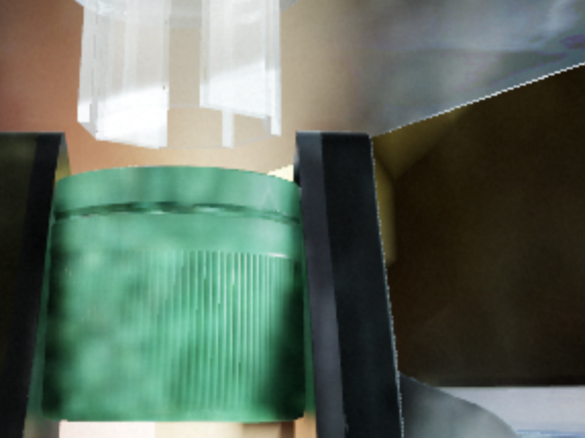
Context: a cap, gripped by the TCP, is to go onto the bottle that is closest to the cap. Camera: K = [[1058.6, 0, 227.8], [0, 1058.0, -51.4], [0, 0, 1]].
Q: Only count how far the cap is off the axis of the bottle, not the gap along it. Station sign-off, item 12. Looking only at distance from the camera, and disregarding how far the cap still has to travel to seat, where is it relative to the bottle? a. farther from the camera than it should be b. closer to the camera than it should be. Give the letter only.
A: a
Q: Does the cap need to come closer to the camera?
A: Yes.
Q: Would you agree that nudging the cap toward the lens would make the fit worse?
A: No
